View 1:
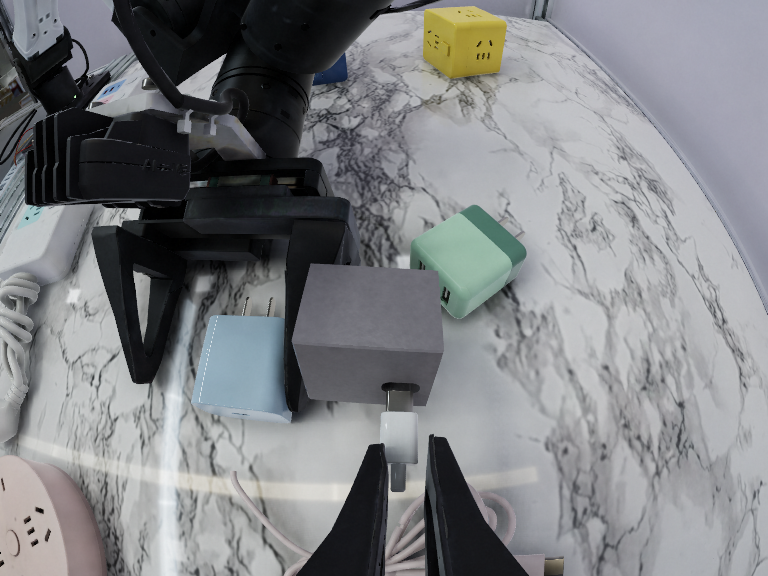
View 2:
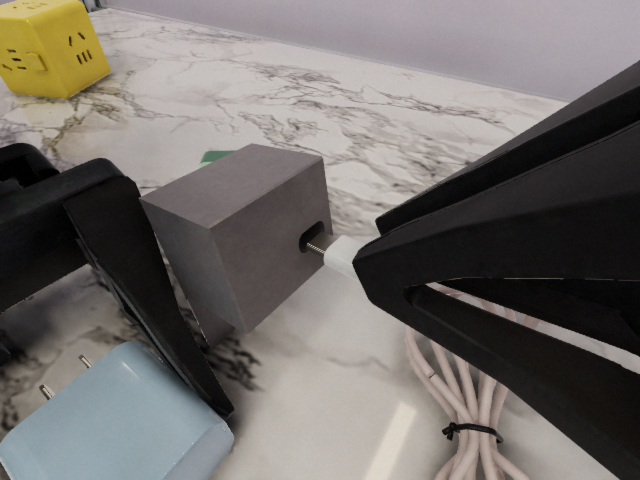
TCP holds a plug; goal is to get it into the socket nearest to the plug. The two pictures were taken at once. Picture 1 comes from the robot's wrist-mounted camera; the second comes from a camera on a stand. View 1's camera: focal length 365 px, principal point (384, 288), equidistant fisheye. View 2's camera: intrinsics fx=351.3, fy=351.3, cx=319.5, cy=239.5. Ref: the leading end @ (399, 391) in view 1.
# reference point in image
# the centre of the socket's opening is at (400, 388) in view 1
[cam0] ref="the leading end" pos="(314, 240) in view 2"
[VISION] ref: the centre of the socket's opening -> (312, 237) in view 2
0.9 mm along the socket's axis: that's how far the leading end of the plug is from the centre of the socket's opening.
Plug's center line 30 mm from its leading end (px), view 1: (397, 490)
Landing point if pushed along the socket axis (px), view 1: (399, 389)
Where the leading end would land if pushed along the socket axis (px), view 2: (312, 239)

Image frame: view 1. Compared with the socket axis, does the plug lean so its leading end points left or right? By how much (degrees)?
0 degrees
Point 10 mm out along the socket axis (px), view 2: (339, 246)
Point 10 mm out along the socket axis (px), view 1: (399, 418)
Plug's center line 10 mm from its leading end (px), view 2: (342, 253)

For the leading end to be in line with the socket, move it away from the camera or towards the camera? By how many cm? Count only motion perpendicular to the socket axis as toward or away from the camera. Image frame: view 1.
Towards, 0.07 cm

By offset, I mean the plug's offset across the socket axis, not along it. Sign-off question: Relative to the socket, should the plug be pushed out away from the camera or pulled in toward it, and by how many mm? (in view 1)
In toward the camera, 0.7 mm

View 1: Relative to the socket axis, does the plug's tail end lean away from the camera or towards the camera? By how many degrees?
Away, 7 degrees
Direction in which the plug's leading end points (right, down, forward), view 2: [-0.79, -0.36, 0.49]

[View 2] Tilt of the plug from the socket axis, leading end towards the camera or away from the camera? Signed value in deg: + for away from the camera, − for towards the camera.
-5

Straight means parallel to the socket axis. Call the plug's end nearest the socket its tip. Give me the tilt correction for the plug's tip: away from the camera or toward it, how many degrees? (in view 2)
Away from the camera, 5°
